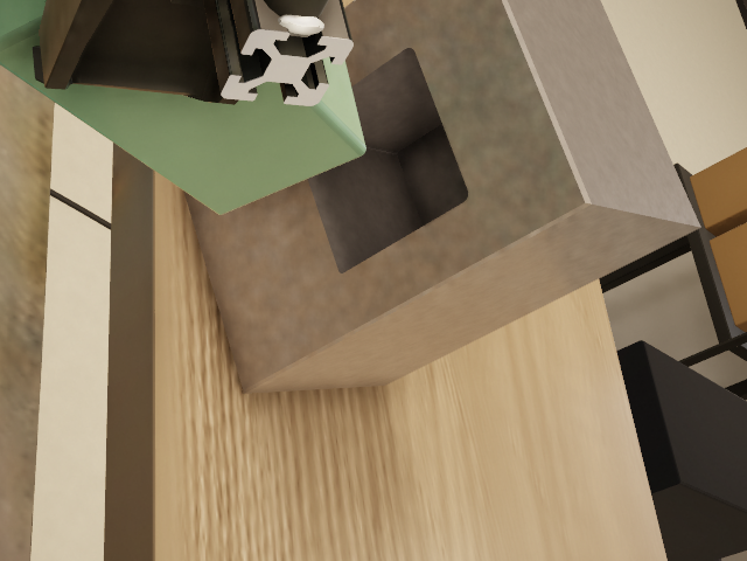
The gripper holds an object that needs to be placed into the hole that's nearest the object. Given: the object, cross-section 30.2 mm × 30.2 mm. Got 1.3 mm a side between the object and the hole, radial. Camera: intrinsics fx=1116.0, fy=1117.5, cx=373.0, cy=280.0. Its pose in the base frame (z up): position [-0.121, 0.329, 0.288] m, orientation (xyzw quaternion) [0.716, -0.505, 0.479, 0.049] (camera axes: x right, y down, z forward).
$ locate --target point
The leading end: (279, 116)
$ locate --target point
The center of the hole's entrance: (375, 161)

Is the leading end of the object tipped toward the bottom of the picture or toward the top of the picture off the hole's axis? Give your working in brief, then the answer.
Leading end at (279, 116)
10 mm back along its center line: (251, 91)
If it were straight, that would be at (240, 107)
The difference has a component of 18.1 px toward the top of the picture
At about 5.83 px/mm, that's 18.1 / 5.83 = 3.1 mm
Its tail end leans asin(3.1 / 10) = 18° that way, so its leading end points toward the bottom of the picture
Answer: down
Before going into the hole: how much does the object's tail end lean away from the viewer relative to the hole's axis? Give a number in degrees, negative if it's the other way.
-8
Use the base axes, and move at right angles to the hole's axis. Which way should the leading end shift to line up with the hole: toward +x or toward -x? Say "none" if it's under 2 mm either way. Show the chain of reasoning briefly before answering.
Move toward the bottom of the picture ≈ 4.3 mm, along [-0.68, -0.39, -0.62]
Move away from the viewer ≈ -7.8 mm, along [0.54, 0.31, -0.78]
x: 4.3 × -0.68 + -7.8 × 0.54 = -7.1 mm
Answer: -x
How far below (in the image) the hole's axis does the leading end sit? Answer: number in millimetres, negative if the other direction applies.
-4.3
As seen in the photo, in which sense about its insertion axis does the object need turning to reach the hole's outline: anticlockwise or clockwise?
anticlockwise
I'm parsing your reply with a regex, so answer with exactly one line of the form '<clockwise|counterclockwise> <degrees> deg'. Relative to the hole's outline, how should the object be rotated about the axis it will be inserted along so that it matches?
counterclockwise 2 deg
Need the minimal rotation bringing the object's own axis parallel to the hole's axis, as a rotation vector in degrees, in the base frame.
[-15, -8, 10]
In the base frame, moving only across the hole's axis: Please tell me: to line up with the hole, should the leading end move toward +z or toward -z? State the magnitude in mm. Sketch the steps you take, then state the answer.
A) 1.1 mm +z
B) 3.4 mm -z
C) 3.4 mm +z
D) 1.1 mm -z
Move toward the bottom of the picture ≈ 4.3 mm, along [-0.68, -0.39, -0.62]
Move away from the viewer ≈ -7.8 mm, along [0.54, 0.31, -0.78]
z: 4.3 × -0.62 + -7.8 × -0.78 = 3.4 mm
Answer: C
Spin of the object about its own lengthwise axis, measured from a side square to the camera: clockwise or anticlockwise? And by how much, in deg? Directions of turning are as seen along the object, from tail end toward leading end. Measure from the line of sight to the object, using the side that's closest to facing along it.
30° clockwise
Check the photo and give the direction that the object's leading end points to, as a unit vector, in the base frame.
[0.32, -0.90, -0.29]
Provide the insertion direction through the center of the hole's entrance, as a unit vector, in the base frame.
[0.49, -0.87, 0.00]
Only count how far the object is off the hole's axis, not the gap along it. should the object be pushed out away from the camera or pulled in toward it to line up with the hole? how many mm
pulled in toward the camera, 7.8 mm
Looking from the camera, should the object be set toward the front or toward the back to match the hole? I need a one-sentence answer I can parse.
It should be set toward the front.
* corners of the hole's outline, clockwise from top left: (291, 129), (411, 43), (470, 198), (339, 275)
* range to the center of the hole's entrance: 21.5 cm
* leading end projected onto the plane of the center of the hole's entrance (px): (349, 132)
